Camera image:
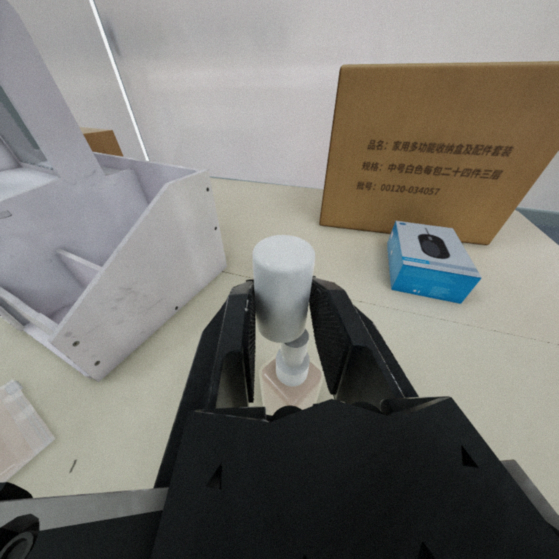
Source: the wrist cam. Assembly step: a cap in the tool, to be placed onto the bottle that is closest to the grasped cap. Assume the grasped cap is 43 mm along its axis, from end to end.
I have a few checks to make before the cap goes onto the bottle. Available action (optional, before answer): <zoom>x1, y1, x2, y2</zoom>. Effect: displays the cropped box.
<zoom>210, 220, 350, 360</zoom>
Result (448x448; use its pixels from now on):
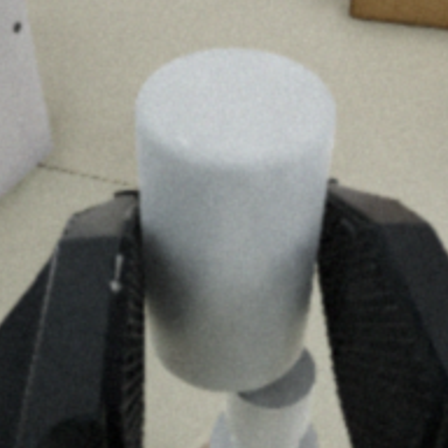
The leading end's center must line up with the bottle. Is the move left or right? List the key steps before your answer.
Leading end at (226, 326), bottle at (271, 365)
Gap along the axis ≈ 7.5 mm
Pushed straight on, it lands at (226, 355)
Its miss has a component of 45.1 px left
Scale that way ≈ 6.3 px/mm
Offset = 45.1 / 6.3 = 7.2 mm
Answer: right
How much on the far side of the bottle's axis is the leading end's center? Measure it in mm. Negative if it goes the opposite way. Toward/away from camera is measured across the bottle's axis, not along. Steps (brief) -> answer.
Leading end at (226, 326), bottle at (271, 365)
Gap along the axis ≈ 7.5 mm
Pushed straight on, it lands at (226, 355)
Its miss has a component of 7.2 px away from the camera
Scale that way ≈ 5.25 px/mm
Offset = 7.2 / 5.25 = 1.4 mm
Answer: +1.4
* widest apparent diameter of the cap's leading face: 157 px
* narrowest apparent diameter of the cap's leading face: 126 px
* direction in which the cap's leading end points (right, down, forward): [-0.02, 0.75, 0.66]
